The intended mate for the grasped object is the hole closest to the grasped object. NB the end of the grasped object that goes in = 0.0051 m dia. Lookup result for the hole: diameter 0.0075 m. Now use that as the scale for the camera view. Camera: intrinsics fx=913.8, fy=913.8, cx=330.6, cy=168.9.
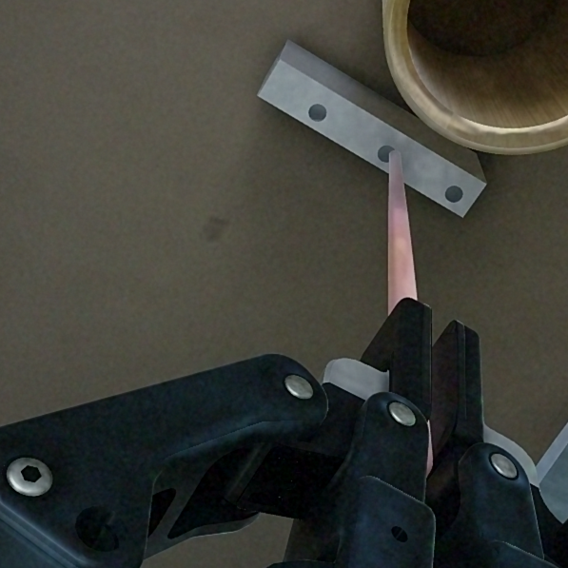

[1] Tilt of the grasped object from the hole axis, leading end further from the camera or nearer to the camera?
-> Further
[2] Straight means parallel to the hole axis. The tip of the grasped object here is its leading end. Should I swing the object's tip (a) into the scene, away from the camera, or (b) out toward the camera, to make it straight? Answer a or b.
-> b
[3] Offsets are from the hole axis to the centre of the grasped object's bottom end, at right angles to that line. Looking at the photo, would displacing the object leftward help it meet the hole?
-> Yes
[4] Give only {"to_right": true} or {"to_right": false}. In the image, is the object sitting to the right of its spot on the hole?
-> {"to_right": true}
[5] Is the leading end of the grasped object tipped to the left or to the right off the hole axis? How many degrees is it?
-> 0°
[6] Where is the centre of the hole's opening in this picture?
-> (386, 153)
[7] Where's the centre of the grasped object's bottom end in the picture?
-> (394, 154)
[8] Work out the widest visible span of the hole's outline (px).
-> 18
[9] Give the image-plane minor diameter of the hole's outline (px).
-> 17
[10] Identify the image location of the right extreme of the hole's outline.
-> (395, 153)
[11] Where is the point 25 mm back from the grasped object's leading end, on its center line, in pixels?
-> (395, 170)
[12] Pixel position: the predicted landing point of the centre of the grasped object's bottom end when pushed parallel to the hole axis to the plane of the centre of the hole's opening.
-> (394, 153)
